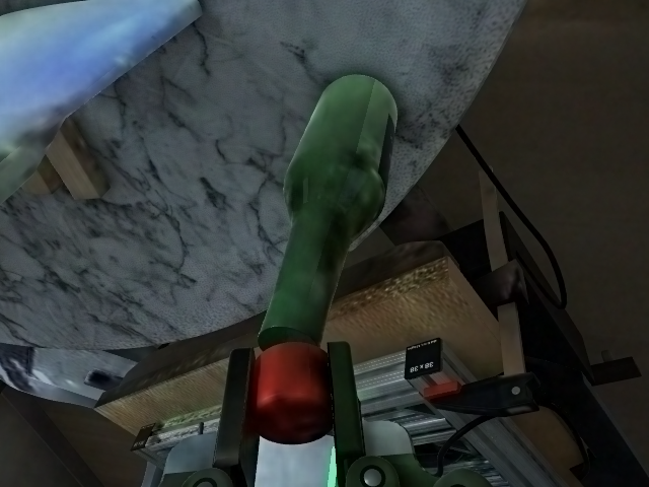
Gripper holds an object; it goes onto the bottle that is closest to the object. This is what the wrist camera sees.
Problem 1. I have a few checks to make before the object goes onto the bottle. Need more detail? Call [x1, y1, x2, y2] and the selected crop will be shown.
[210, 290, 390, 470]
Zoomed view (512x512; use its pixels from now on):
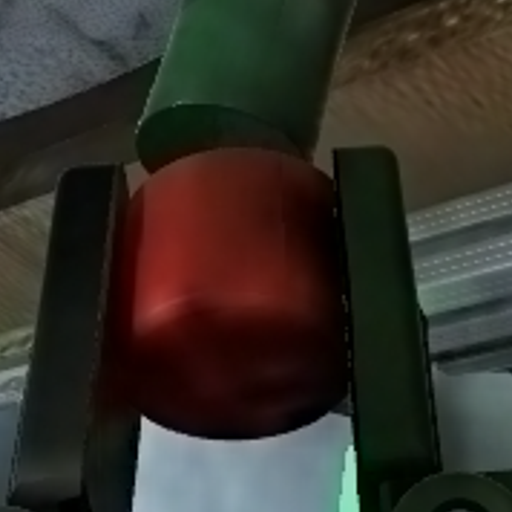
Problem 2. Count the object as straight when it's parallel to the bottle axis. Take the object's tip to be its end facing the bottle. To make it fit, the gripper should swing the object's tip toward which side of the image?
Right
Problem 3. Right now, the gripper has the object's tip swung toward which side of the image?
Left
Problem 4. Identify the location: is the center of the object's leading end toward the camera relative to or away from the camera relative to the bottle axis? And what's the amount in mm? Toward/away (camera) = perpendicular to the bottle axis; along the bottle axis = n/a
Toward, 5.9 mm
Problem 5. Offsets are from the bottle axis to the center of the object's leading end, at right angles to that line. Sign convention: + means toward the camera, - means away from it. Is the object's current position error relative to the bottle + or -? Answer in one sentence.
The error is +.
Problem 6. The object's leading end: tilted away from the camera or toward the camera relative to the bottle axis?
Away
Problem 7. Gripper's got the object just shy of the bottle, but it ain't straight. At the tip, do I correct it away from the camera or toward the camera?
Toward
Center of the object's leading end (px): (238, 224)
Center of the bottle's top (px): (221, 162)
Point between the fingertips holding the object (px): (237, 210)
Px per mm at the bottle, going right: 8.5
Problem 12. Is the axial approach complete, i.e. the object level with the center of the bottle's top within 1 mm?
No
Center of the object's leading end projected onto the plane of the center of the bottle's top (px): (261, 142)
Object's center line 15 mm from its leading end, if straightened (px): (204, 350)
